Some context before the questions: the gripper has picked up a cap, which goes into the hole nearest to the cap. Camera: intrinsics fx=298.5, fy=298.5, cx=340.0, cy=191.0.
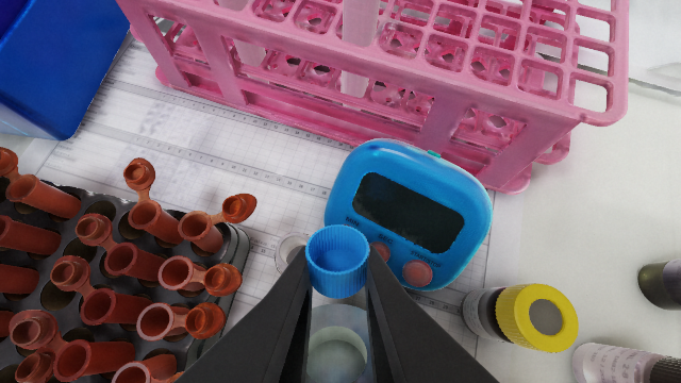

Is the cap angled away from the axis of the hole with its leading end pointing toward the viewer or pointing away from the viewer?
away

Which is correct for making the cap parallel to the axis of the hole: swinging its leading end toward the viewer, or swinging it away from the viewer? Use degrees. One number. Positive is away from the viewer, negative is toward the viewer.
-12

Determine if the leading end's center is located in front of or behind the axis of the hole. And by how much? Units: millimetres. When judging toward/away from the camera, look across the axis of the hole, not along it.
behind, 10.9 mm

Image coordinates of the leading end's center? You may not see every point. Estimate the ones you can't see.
(338, 273)

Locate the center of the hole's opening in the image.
(334, 353)

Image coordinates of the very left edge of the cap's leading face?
(308, 274)

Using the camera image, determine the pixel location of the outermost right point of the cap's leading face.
(367, 272)

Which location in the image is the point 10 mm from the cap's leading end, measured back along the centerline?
(337, 255)

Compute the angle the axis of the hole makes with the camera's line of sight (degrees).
34°

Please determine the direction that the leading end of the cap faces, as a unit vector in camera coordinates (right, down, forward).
[0.02, 0.77, 0.64]

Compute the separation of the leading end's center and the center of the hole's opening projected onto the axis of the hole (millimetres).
29.3 mm

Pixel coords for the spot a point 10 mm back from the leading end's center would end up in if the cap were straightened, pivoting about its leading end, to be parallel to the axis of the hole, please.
(338, 251)

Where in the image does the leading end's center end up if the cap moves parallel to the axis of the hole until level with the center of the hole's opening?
(339, 328)
